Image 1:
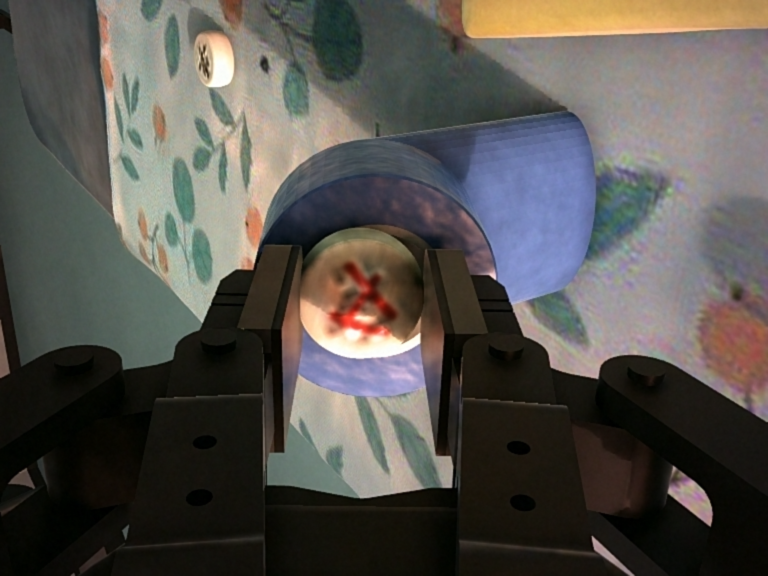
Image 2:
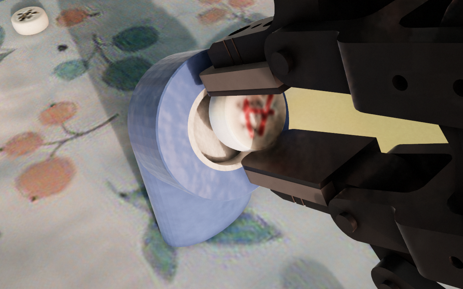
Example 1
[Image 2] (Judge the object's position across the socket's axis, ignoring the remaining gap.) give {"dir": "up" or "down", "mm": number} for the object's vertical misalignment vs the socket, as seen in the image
{"dir": "up", "mm": 4.7}

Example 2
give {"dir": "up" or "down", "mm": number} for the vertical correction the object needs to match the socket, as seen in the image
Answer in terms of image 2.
{"dir": "down", "mm": 4.7}

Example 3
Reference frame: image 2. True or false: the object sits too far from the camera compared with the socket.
True

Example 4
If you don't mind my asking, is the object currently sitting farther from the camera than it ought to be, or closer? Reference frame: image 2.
farther

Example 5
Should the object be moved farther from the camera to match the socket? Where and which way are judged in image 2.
No

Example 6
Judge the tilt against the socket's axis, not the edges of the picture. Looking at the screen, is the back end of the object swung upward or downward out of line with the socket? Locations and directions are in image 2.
upward

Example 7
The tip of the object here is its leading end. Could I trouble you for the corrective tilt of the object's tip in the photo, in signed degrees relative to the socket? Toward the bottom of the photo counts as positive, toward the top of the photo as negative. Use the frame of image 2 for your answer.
-4°

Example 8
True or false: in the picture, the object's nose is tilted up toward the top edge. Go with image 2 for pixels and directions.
False

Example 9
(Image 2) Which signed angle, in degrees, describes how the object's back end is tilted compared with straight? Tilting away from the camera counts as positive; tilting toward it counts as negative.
+5°

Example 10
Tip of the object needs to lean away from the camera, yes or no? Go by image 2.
Yes

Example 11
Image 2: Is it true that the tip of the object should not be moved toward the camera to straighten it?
Yes
